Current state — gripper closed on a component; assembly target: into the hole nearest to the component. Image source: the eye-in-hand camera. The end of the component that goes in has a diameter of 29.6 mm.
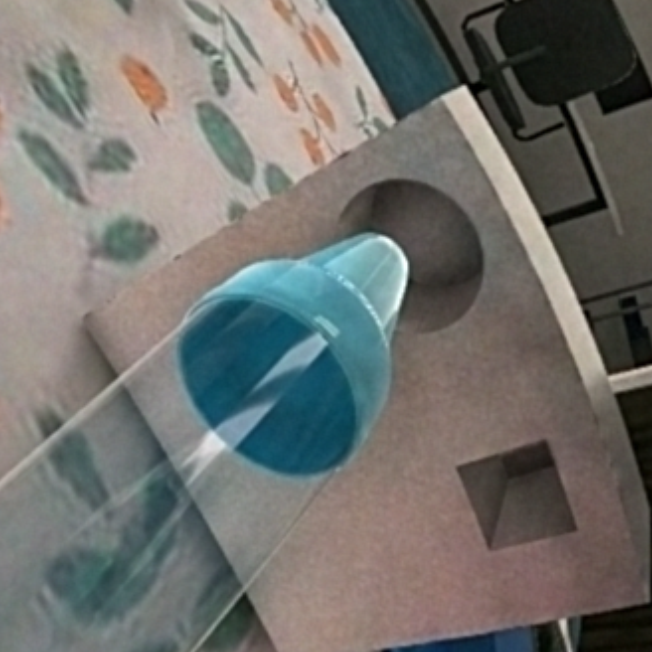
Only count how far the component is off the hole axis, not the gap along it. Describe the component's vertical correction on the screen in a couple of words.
Move it down

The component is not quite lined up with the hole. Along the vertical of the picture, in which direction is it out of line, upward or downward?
Upward

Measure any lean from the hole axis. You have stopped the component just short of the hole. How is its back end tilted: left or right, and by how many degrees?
Left, 4.3°

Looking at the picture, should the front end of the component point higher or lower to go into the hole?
lower

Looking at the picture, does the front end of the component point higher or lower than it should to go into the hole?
higher

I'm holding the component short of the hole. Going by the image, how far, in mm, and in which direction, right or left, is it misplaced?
3 mm, left
